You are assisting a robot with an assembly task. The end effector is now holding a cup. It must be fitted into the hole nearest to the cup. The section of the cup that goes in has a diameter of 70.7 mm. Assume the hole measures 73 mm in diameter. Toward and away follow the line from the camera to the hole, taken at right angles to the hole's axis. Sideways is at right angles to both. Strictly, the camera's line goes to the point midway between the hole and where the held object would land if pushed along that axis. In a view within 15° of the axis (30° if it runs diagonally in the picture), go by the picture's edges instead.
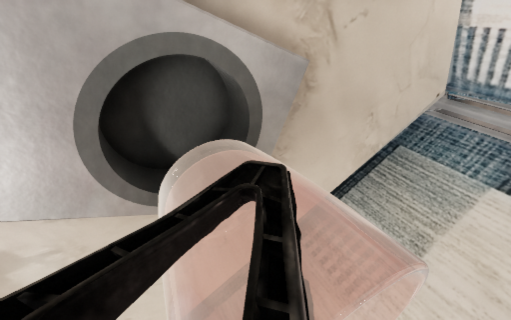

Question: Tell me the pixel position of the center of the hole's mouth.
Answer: (184,133)
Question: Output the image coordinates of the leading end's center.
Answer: (215,187)
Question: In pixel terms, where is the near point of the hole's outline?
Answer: (138,64)
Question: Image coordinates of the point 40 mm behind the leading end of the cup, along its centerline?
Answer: (248,240)
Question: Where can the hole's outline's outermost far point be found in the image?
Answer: (216,179)
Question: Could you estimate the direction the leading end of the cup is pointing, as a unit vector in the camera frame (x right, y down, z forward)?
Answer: [-0.49, -0.51, 0.71]
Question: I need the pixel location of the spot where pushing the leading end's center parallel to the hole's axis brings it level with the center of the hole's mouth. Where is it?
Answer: (209,178)
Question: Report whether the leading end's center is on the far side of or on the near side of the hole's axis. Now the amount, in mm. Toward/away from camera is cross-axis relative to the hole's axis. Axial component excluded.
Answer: Far side, 33.3 mm
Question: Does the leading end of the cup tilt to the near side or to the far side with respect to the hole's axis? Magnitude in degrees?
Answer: Near side, 2°
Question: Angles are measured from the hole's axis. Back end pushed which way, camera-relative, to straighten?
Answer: Toward the camera.
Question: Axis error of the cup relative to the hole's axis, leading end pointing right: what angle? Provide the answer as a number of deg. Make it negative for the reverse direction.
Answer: 1
